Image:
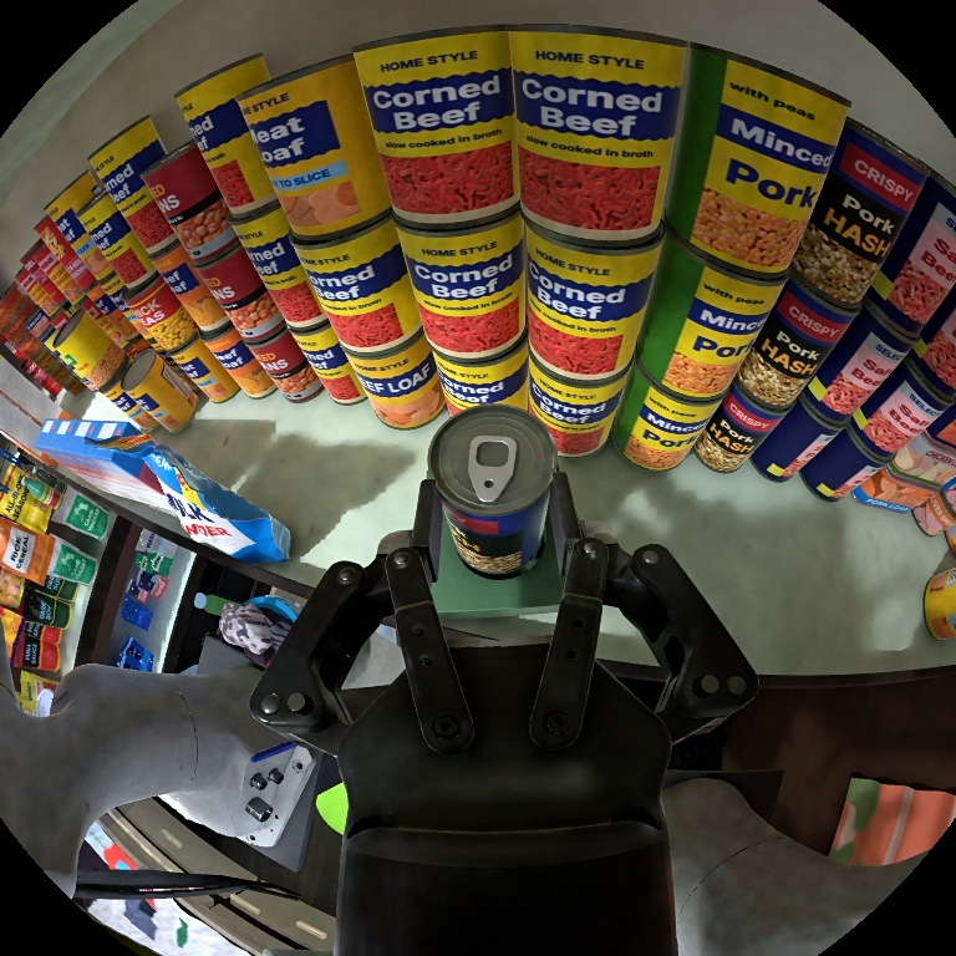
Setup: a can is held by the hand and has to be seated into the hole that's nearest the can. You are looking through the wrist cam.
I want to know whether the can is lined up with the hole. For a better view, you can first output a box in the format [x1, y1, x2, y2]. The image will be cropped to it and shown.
[390, 430, 590, 630]
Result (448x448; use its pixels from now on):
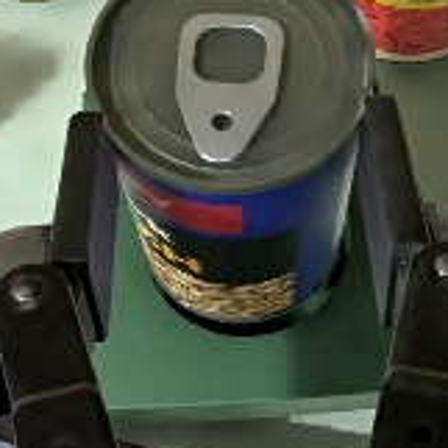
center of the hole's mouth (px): [246, 234]
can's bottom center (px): [241, 225]
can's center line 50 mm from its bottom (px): [235, 136]
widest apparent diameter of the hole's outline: 207 px
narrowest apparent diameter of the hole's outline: 196 px
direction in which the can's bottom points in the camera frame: [0.07, 0.49, 0.87]
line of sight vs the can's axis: 22.1°
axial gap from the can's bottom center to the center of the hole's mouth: 7.3 mm
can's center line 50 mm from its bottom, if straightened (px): [223, 151]
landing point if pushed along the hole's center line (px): [243, 234]
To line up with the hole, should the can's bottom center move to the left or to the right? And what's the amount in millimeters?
right, 0.6 mm
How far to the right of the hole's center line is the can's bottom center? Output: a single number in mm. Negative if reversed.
-0.6
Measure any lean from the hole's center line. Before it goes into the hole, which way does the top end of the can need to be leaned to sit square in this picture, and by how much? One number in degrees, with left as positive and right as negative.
3.6°
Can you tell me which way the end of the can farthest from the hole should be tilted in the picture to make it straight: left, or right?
Left
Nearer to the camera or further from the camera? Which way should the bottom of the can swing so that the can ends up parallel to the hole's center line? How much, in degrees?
further, 3.0°
